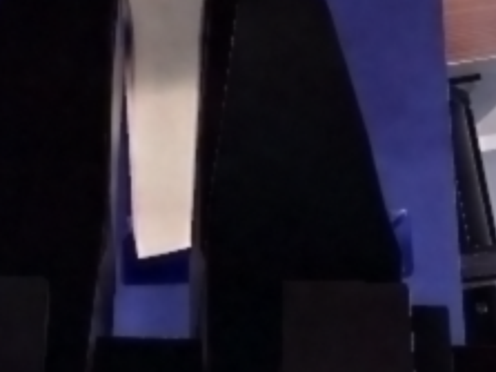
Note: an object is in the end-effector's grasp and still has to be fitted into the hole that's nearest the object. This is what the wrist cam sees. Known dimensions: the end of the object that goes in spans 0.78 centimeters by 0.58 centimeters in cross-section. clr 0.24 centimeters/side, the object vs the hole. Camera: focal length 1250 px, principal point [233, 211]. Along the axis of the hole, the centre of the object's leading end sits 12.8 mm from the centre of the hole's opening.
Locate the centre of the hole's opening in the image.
[160, 250]

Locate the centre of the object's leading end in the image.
[161, 237]

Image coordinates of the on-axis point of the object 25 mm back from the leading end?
[159, 160]

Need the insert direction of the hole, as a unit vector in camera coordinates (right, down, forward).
[-0.06, 0.17, 0.98]

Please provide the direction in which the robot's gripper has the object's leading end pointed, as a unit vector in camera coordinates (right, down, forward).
[-0.04, 0.40, 0.91]

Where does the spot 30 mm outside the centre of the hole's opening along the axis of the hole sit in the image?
[160, 216]

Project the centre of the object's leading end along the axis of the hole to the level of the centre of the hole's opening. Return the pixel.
[161, 250]

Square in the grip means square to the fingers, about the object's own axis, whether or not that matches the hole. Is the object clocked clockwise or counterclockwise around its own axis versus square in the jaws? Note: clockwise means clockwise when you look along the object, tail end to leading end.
Counterclockwise

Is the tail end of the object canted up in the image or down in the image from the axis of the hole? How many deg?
13.7° up

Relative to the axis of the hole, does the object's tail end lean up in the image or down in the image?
Up

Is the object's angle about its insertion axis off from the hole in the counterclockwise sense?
Yes.
